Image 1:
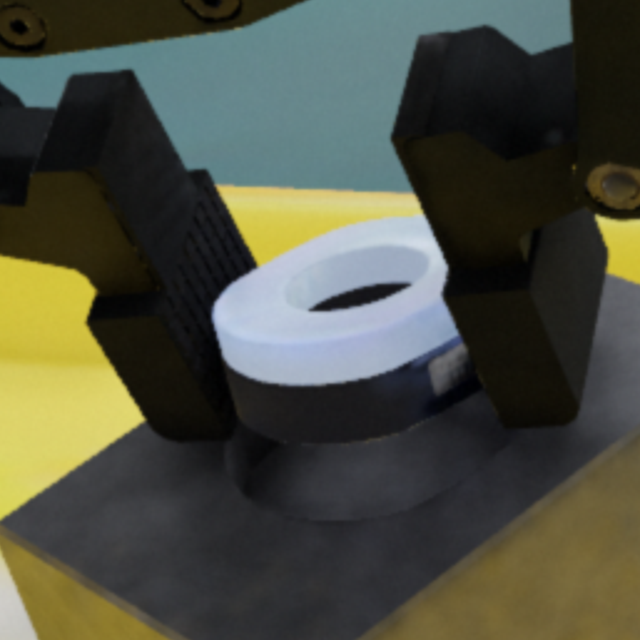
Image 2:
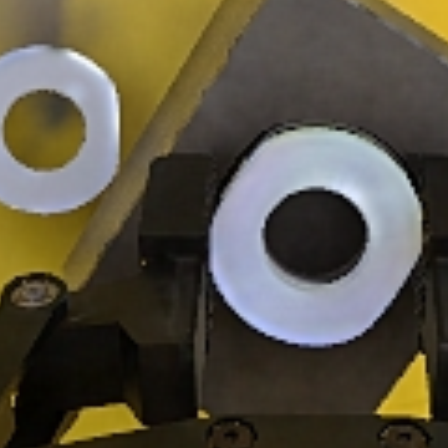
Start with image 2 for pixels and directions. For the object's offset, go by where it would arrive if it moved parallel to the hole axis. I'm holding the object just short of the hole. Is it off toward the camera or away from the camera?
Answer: It's off toward the camera.
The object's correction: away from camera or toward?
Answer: Away from the camera.
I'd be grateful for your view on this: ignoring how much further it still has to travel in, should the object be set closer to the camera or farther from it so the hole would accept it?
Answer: farther
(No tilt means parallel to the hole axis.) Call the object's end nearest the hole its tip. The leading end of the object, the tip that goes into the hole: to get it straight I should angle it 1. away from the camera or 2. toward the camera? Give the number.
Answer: 2
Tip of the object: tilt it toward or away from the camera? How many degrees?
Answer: Toward, 8°
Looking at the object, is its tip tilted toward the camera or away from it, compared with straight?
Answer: away
